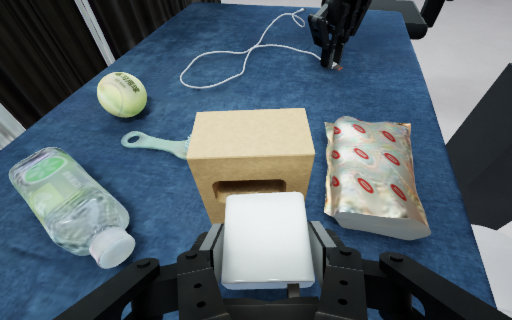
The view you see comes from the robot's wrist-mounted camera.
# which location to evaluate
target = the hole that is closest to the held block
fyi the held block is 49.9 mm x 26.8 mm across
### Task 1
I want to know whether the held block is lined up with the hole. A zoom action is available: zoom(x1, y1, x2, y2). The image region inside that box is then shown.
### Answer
zoom(160, 100, 380, 320)
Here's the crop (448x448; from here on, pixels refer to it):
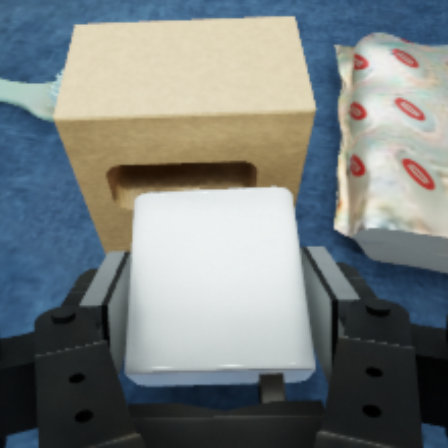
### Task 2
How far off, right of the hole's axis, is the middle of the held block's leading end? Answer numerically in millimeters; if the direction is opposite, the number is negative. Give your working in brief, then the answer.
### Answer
Leading end at (213, 206), hole at (183, 186)
Gap along the axis ≈ 9.3 mm
Pushed straight in, it lands at (212, 183)
Its miss has a component of 29.7 px right
Scale that way ≈ 2.91 px/mm
Offset = 29.7 / 2.91 = 10.2 mm
=> +10.2
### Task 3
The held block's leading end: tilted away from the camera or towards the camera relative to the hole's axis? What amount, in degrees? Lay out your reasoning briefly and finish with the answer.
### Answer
Leading end at (213, 206)
50 mm back along its center line: (220, 375)
If it were straight, that would be at (220, 370)
The difference has a component of 6.0 px away from the camera
At about 1.03 px/mm, that's 6.0 / 1.03 = 5.8 mm
Its back end leans asin(5.8 / 50) = 7° that way, so its leading end points towards the camera
=> towards, 7 degrees
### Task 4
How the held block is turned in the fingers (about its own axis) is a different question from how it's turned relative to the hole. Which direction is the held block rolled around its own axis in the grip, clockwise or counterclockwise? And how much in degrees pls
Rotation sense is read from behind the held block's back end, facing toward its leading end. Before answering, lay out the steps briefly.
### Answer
Across its leading end, its midline runs from (138, 210) to (289, 203)
Square in the fingers, that would run from (138, 208) to (289, 204)
So it's rolled about 2° counterclockwise
=> counterclockwise, 2 degrees
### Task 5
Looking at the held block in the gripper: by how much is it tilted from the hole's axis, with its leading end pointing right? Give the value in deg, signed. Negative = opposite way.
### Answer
0
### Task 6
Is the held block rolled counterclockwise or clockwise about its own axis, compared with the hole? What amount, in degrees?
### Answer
counterclockwise, 2 degrees
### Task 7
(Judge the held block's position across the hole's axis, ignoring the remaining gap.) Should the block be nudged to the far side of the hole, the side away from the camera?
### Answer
Yes
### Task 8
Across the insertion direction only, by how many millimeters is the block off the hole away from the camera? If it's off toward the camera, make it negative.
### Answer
-2.0 mm
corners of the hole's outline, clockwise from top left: (103, 165), (258, 160), (254, 205), (116, 209)
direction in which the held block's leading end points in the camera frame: [-0.02, -0.82, 0.57]
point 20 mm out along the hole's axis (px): (182, 239)
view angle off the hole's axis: 56 degrees
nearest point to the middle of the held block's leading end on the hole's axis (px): (182, 210)
